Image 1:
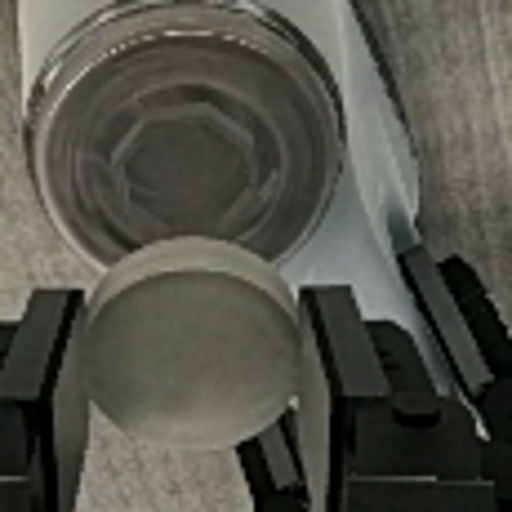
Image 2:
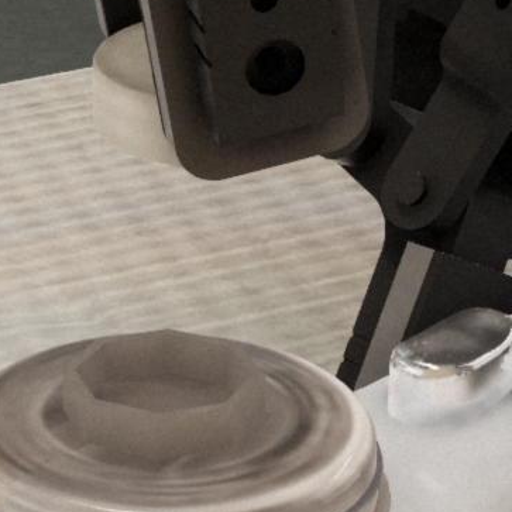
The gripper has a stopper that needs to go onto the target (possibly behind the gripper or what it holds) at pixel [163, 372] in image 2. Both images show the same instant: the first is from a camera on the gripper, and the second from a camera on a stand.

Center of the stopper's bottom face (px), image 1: [192, 332]
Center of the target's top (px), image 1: [186, 184]
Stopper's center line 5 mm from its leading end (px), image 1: [192, 352]
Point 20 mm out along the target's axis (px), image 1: [189, 244]
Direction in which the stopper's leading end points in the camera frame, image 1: [-0.01, -0.40, 0.92]
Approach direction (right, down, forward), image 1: [-0.02, -0.41, 0.91]
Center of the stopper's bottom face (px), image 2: [221, 118]
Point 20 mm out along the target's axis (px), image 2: [163, 224]
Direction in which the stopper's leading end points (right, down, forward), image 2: [0.06, 0.89, 0.44]
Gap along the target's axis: 33.1 mm
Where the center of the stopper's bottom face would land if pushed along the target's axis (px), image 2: [217, 366]
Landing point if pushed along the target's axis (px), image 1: [188, 221]

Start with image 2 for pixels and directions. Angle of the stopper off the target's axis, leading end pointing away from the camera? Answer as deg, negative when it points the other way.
+1

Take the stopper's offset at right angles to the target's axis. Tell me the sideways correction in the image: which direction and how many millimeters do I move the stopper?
Left, 6.7 mm

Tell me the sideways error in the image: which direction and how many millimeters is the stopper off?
Right, 6.7 mm

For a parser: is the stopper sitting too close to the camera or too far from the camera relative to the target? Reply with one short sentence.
It is too far from the camera.
